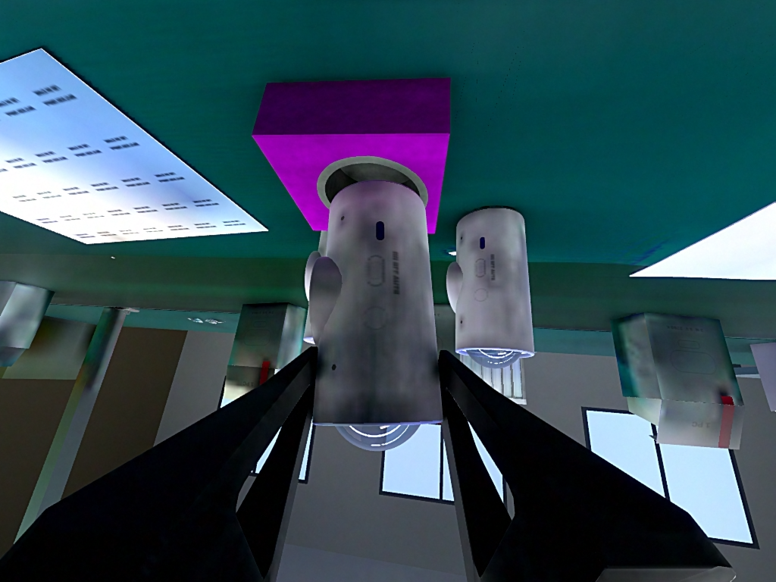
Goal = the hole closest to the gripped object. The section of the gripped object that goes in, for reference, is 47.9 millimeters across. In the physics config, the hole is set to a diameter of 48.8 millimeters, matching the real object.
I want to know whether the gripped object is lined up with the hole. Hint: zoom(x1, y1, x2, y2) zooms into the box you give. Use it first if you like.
zoom(180, 50, 650, 520)
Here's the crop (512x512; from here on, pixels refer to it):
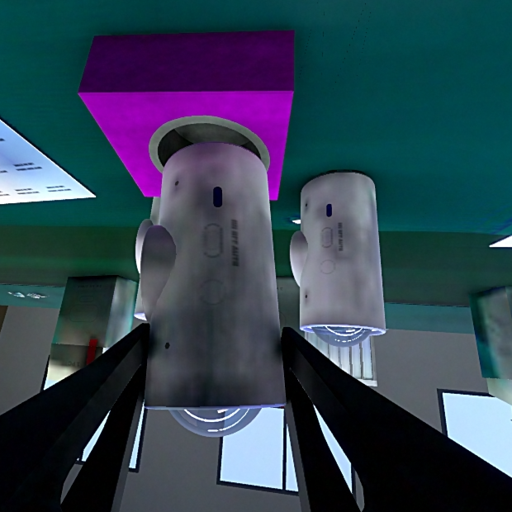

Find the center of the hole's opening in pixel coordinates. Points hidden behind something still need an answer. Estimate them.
(209, 161)

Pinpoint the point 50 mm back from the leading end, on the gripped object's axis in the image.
(215, 279)

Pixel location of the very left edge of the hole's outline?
(157, 154)

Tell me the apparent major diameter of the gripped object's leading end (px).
103 px

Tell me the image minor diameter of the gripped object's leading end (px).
67 px

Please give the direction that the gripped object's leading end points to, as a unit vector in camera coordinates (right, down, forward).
[-0.02, -0.92, 0.39]

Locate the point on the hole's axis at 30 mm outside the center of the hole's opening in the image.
(203, 218)

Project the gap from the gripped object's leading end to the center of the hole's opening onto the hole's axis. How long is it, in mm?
8.8 mm

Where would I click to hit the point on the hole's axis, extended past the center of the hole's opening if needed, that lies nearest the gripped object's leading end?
(207, 177)

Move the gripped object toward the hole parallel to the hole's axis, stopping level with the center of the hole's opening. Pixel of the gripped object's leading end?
(216, 162)

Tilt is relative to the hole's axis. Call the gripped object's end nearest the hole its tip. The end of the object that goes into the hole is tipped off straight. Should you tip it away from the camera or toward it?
toward

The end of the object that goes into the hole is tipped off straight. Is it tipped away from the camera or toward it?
away

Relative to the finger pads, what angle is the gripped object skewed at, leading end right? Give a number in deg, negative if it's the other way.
-2
